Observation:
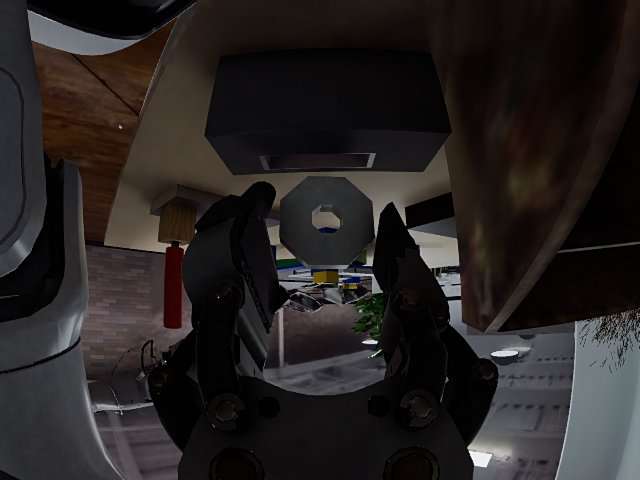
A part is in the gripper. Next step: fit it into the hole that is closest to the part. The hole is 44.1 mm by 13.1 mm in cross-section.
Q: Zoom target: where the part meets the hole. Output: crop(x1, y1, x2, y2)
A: crop(210, 90, 440, 320)
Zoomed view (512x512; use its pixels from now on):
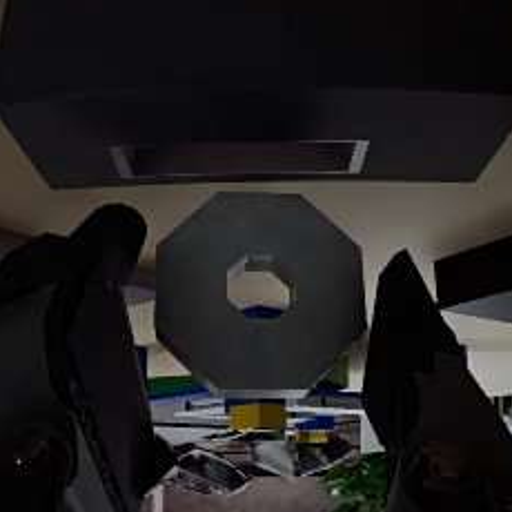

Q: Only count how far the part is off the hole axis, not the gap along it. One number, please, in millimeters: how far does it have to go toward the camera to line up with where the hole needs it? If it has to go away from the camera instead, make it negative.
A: +10.2 mm

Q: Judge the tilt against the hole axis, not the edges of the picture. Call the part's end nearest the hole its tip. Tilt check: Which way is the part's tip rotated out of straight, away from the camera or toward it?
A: The tip is rotated 5.2° away from the camera.

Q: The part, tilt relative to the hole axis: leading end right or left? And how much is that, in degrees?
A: 0.0°

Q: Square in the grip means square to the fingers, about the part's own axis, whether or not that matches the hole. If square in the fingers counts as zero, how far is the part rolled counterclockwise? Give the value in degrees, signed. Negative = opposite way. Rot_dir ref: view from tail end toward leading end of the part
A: -6.3

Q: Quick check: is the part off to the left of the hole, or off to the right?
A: It's off to the right.

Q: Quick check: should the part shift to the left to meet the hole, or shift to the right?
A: It should shift to the left.
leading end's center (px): [257, 202]
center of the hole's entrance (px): [239, 158]
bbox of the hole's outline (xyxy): [120, 142, 356, 176]
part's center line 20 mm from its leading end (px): [259, 293]
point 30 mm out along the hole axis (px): [241, 308]
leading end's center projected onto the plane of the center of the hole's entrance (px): [256, 179]
